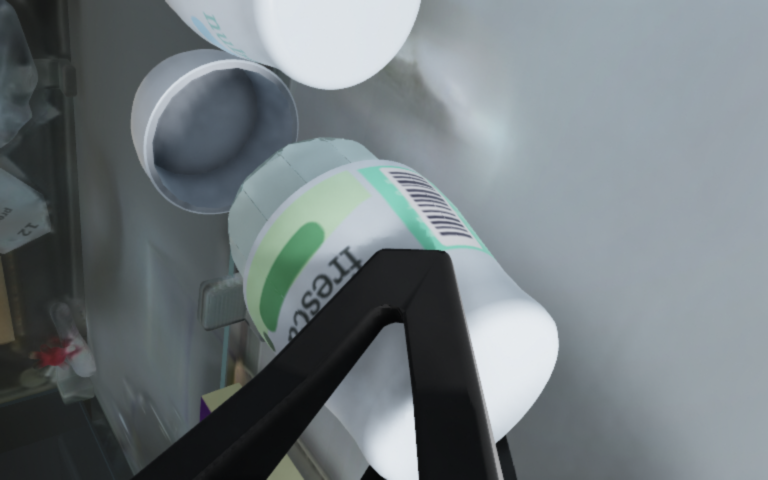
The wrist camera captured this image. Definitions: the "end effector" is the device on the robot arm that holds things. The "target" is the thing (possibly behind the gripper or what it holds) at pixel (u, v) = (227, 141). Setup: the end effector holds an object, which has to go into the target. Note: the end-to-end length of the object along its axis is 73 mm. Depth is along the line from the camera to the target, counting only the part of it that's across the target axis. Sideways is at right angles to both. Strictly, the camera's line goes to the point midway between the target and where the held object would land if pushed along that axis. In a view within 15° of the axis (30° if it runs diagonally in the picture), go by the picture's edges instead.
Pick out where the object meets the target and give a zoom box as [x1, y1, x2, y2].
[70, 0, 510, 440]
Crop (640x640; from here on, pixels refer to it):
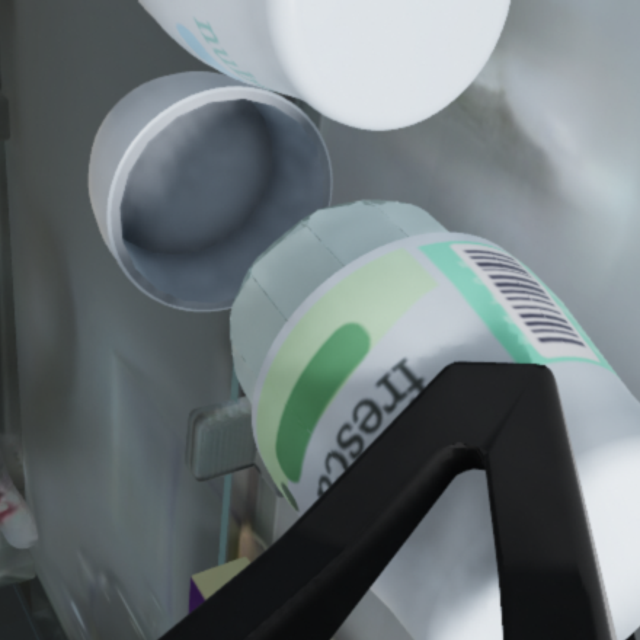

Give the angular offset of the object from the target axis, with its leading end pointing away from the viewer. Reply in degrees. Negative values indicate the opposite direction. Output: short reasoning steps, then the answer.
Leading end at x=346, y=309
20 mm back along its center line: x=399, y=370
If it were straight, that would be at x=407, y=363
The difference has a component of 1.3 px toward the viewer
At about 3.88 px/mm, that's 1.3 / 3.88 = 0.3 mm
Its rear end leans asin(0.3 / 20) = 1° that way, so its leading end points away from the viewer
=> 1

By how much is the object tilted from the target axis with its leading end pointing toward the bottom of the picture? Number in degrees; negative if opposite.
-5

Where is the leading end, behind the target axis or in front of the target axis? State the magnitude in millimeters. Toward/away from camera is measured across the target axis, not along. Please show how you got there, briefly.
Leading end at x=346, y=309, target at x=228, y=206
Gap along the axis ≈ 52.5 mm
Pushed straight in, it lands at x=223, y=198
Its miss has a component of 9.3 px toward the viewer
Scale that way ≈ 3.89 px/mm
Offset = 9.3 / 3.89 = 2.4 mm
=> in front, 2.4 mm
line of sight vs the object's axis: 43°
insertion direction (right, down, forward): [-0.59, -0.49, 0.64]
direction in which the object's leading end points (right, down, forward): [-0.53, -0.55, 0.65]
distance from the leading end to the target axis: 2.4 mm
